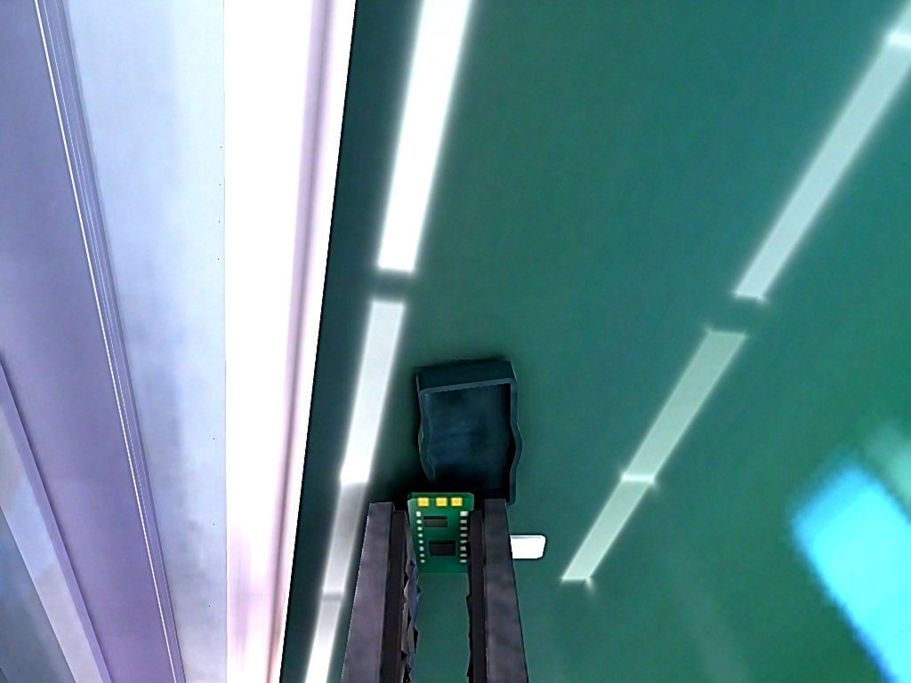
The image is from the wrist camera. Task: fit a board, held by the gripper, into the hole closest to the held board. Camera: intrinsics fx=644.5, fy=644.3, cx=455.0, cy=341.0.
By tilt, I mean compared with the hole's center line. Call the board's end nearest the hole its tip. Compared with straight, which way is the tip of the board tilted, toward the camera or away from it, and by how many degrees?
Toward the camera, 5°
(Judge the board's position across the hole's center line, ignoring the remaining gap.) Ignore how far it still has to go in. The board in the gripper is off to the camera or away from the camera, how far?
Away from the camera, 18.1 mm.
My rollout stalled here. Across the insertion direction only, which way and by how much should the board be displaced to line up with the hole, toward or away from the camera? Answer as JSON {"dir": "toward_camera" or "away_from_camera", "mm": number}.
{"dir": "toward_camera", "mm": 18.1}
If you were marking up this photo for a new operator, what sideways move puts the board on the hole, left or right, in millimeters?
Right, 7.3 mm
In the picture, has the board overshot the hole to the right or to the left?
It has overshot to the left.
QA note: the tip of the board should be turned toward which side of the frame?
Left
